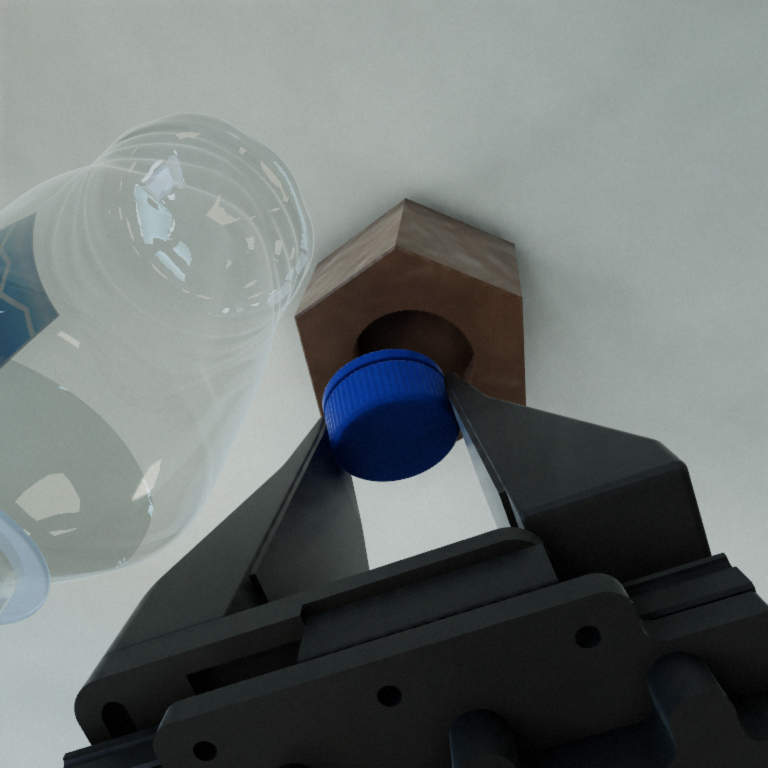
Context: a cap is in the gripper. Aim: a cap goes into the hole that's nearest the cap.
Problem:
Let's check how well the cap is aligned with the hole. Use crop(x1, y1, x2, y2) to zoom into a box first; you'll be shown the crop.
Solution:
crop(270, 160, 600, 490)
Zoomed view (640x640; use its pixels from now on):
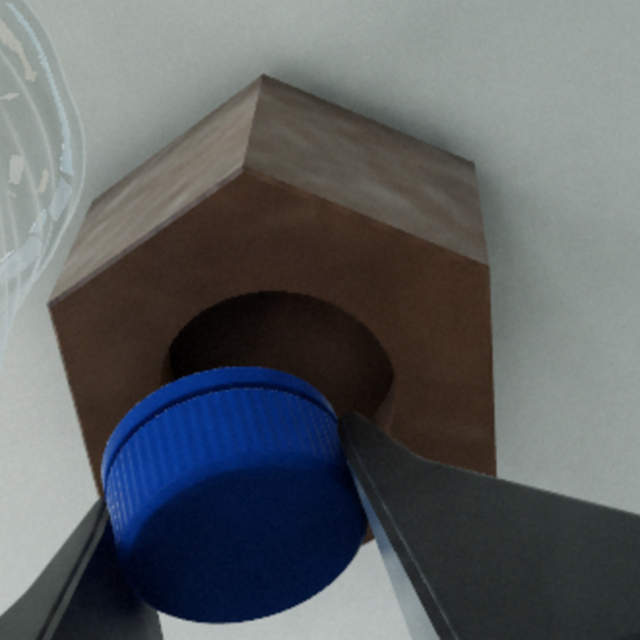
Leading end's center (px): (221, 457)
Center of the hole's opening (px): (277, 395)
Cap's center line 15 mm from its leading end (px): (247, 548)
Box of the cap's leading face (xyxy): [101, 365, 338, 539]
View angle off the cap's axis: 46°
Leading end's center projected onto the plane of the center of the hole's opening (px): (231, 400)
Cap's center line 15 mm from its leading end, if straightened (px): (208, 535)
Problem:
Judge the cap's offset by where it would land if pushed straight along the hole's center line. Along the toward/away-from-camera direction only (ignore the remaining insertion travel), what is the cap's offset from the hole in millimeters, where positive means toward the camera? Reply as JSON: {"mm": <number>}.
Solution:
{"mm": -1.9}
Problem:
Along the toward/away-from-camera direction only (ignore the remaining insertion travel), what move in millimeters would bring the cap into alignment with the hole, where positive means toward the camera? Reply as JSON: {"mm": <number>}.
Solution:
{"mm": 1.9}
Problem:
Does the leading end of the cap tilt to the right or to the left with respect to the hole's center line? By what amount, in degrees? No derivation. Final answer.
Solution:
Left, 18°
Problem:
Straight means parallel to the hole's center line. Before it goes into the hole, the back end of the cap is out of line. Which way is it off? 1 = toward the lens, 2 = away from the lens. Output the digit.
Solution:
2
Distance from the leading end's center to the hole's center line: 0.0061 m
